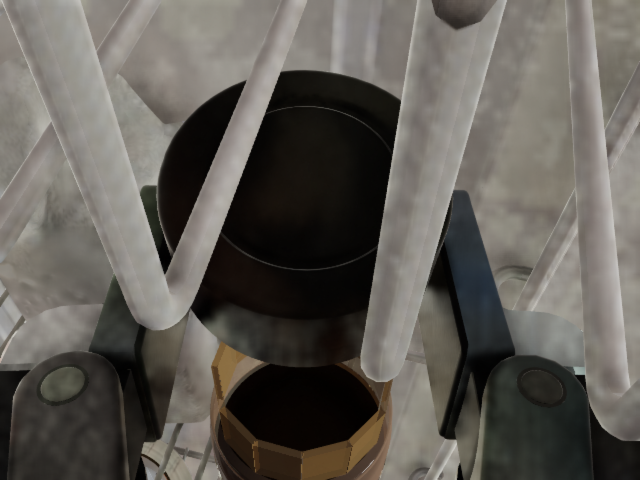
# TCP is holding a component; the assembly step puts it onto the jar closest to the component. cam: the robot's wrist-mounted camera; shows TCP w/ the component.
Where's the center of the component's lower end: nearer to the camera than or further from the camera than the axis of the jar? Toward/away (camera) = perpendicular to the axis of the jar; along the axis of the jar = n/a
Further
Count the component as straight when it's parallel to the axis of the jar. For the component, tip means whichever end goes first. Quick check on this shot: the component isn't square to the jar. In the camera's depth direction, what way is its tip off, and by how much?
Away from the camera, 8°
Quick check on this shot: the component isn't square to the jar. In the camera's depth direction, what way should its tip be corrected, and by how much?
Toward the camera, 8°
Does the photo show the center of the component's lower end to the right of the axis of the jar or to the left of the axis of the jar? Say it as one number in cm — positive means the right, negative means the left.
-0.04
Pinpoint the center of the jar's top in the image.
x=303, y=367
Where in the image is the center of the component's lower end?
x=304, y=243
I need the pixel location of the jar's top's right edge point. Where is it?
x=393, y=370
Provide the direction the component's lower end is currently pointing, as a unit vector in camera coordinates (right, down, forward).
[-0.04, 0.51, 0.86]
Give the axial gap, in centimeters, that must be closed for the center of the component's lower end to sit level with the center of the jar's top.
3.66 cm
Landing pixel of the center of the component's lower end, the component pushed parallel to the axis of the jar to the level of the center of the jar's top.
x=301, y=348
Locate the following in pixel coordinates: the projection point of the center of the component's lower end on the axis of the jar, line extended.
x=306, y=265
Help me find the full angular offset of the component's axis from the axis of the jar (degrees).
8
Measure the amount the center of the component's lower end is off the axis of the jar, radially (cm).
0.47
